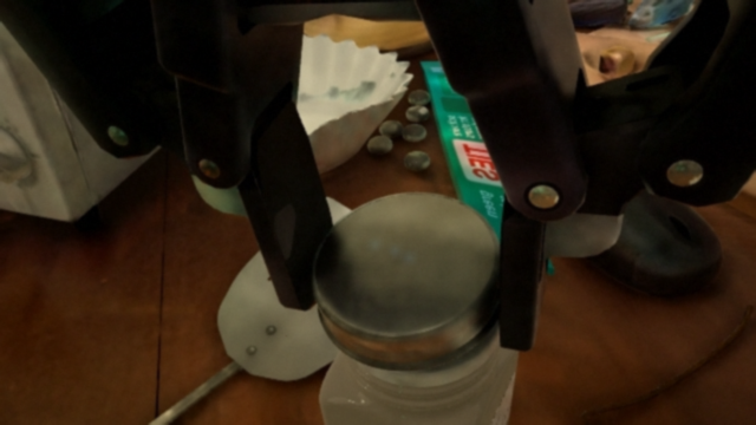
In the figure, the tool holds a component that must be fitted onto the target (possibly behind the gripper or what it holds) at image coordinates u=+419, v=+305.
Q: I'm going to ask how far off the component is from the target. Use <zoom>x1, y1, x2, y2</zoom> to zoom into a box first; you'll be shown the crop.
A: <zoom>230, 95, 560, 425</zoom>
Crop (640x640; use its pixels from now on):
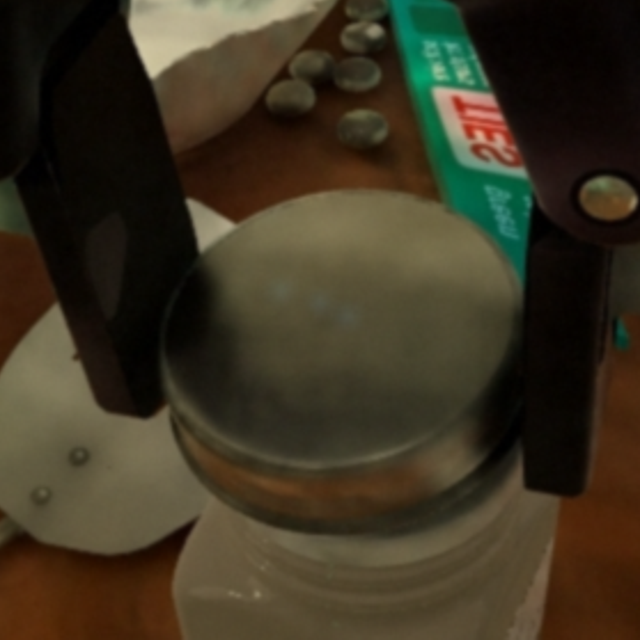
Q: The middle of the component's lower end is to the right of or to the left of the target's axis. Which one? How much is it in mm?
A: Left, 2 mm
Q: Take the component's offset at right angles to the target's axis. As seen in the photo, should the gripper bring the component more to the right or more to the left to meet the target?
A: It should bring it more to the right.
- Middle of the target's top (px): [366, 409]
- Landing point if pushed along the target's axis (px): [350, 406]
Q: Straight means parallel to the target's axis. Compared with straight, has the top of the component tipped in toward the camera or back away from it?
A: It has tipped 7 degrees in toward the camera.
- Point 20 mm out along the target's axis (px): [362, 287]
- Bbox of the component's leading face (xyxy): [170, 241, 537, 539]
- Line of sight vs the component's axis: 39°
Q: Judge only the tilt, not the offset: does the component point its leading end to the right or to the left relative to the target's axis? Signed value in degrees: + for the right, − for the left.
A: 6
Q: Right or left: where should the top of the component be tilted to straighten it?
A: right
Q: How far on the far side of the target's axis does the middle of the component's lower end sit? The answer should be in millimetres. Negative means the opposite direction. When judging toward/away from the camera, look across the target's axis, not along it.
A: 1
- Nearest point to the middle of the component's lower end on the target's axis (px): [365, 375]
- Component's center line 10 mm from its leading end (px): [337, 320]
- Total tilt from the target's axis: 9°
